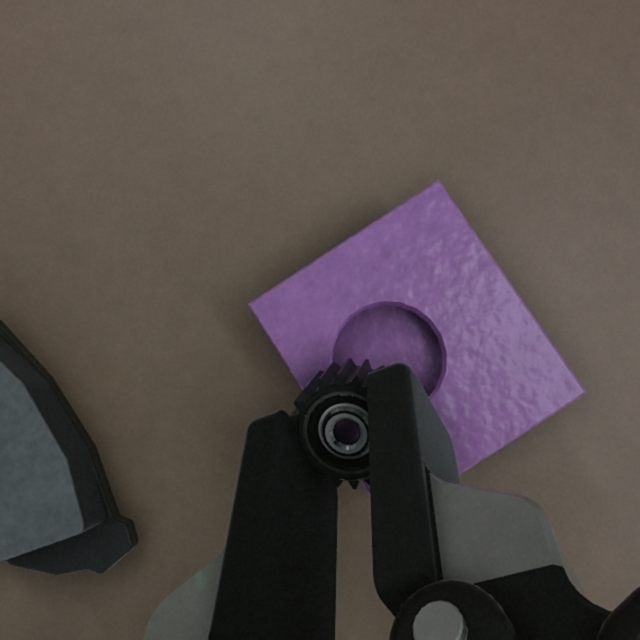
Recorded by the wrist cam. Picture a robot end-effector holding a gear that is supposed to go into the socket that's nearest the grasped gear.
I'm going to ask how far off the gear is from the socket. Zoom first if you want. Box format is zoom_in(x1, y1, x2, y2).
zoom_in(200, 230, 550, 580)
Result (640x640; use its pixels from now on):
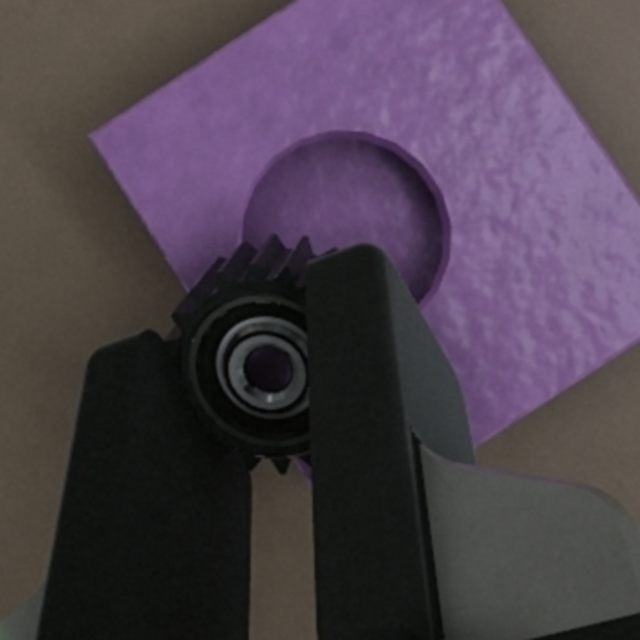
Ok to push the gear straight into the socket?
No. Tilt the gear's tail end 10 degrees right and 17 degrees up in the image, pivoting on its leading end. Shift the gear 5.6 mm right and 9.3 mm up in the image. Then push it straight in.
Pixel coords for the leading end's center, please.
[289, 329]
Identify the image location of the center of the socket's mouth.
[344, 235]
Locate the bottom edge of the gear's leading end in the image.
[295, 424]
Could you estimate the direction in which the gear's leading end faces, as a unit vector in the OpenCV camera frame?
[0.24, -0.21, 0.95]
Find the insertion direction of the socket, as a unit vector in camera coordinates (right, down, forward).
[0.07, 0.09, 0.99]
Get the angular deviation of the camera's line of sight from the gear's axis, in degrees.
23
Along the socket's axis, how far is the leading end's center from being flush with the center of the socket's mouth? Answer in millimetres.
Can't tell exactly from nearly end-on: probably 3 to 16 mm. A look from the side would help.
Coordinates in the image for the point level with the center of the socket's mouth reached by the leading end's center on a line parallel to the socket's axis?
[289, 326]
